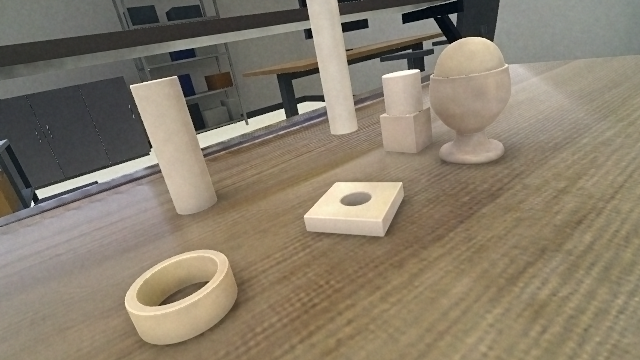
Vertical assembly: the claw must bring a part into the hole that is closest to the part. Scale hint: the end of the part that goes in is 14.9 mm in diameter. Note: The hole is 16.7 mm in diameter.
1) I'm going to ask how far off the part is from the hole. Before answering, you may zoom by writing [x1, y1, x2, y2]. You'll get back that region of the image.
[230, 0, 510, 280]
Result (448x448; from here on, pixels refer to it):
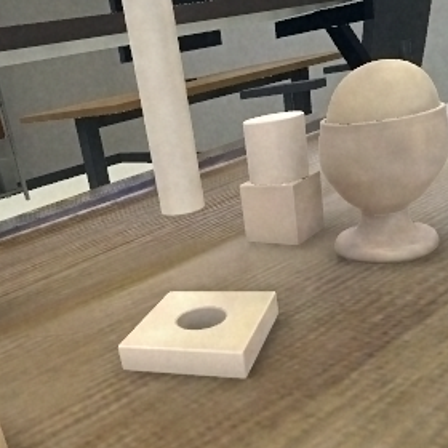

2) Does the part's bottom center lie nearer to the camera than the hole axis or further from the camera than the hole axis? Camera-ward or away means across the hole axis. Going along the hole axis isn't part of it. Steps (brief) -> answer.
Bottom at (183, 209), hole at (201, 317)
Gap along the axis ≈ 35.9 mm
Pushed straight in, it lands at (199, 304)
Its miss has a component of 13.1 px further from the camera
Scale that way ≈ 1.15 px/mm
Offset = 13.1 / 1.15 = 11.4 mm
=> Further

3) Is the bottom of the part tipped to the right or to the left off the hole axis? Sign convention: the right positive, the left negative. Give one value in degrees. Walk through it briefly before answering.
Bottom at (183, 209)
50 mm back along its center line: (155, 54)
If it were straight, that would be at (157, 53)
The difference has a component of 1.4 px to the left
At about 3.23 px/mm, that's 1.4 / 3.23 = 0.4 mm
Its rear end leans asin(0.4 / 50) = 0° that way
=> 0
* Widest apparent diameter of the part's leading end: 44 px
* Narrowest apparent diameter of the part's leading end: 10 px
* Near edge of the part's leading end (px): (184, 214)
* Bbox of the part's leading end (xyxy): [161, 203, 204, 215]
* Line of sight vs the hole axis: 65°
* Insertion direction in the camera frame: [0.19, 0.92, 0.35]
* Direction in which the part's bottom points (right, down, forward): [0.20, 0.92, 0.34]
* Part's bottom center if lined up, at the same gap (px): (184, 217)
